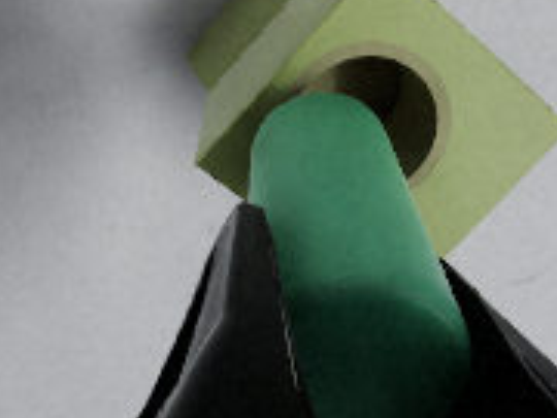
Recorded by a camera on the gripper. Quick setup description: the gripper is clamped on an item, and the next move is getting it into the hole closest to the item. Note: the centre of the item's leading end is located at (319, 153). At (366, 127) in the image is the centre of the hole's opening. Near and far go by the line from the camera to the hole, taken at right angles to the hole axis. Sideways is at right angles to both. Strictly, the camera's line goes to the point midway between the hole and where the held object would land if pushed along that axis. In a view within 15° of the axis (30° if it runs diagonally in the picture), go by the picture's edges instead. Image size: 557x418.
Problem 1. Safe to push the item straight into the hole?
No. Tilt the item's back end 3° right and 4° to the near side, pivoting on its leading end. Shift the item 11.7 mm right. Then slide it straight in.
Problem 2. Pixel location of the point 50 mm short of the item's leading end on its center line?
(347, 313)
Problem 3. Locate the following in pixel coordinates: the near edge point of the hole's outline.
(340, 60)
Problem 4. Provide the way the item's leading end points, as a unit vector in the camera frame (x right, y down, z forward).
[-0.08, -0.32, 0.94]
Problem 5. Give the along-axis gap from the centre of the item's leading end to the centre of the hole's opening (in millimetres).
1.8 mm
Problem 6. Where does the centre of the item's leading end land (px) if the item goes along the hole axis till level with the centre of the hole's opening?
(318, 149)
